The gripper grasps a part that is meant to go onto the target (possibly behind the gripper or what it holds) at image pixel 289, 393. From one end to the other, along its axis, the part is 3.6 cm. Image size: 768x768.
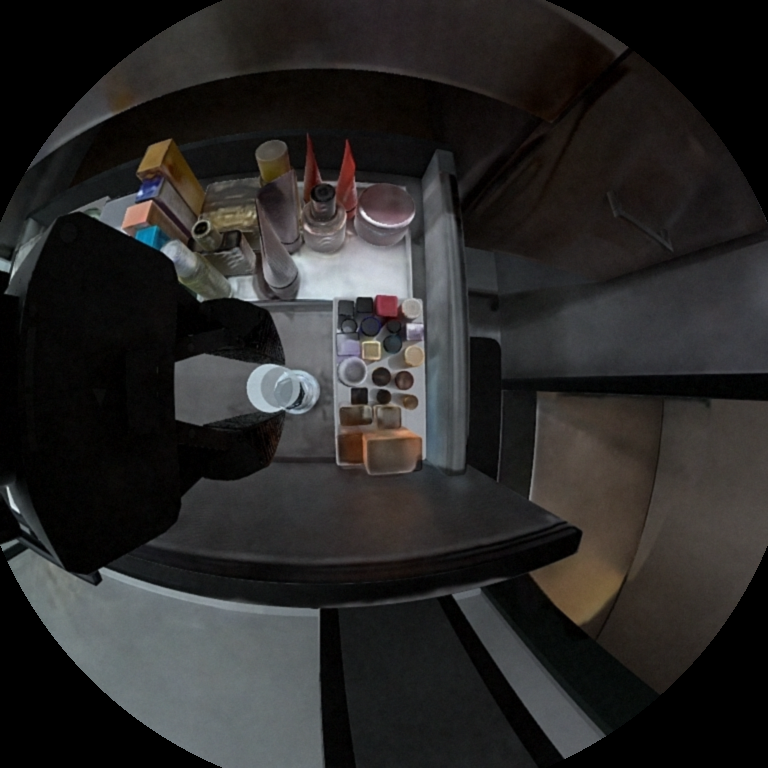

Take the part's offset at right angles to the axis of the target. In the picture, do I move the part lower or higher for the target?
Move it lower in the picture.
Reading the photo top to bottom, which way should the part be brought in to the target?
Toward the bottom
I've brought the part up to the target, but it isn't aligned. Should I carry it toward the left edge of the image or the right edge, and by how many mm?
The right edge, 5 mm
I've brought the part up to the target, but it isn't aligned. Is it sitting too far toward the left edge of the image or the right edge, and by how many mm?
The left edge, 5 mm
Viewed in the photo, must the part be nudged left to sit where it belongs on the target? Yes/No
No
